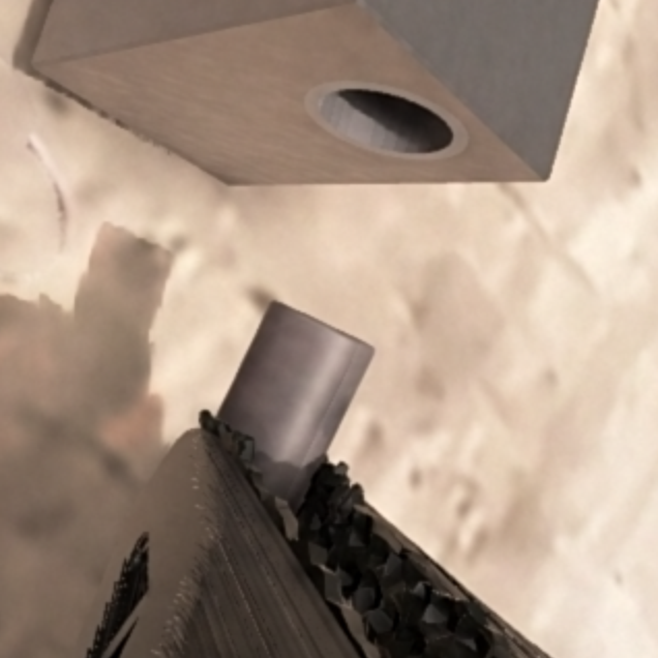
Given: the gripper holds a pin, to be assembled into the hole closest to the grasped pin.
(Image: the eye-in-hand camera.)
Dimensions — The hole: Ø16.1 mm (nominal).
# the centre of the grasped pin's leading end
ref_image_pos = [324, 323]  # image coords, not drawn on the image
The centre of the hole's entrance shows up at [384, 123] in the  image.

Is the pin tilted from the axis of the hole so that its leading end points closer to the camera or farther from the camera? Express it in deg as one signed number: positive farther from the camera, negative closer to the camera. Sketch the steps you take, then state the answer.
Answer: If it were straight, the pin would be seen about 81° from end-on
It's seen about 89° from end-on
Its tail end leans 89 - 81 = 8° farther from the camera, so its leading end points closer to the camera
Answer: -8
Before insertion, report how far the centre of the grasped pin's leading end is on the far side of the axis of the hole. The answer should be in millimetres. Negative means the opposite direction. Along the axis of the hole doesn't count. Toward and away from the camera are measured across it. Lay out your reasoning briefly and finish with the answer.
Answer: Leading end at [324, 323], hole at [384, 123]
Gap along the axis ≈ 24.7 mm
Pushed straight in, it lands at [384, 124]
Its miss has a component of 1.6 px farther from the camera
Scale that way ≈ 3.39 px/mm
Offset = 1.6 / 3.39 = 0.5 mm
Answer: 0.5
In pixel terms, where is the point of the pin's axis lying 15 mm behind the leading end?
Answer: [267, 440]
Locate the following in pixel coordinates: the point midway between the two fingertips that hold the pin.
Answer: [235, 484]
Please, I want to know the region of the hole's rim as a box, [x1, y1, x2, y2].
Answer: [318, 88, 453, 153]
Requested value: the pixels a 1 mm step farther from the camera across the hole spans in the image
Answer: 3.4
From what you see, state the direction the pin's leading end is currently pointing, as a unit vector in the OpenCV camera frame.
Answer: [0.43, -0.90, -0.05]
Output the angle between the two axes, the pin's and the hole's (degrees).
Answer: 12°
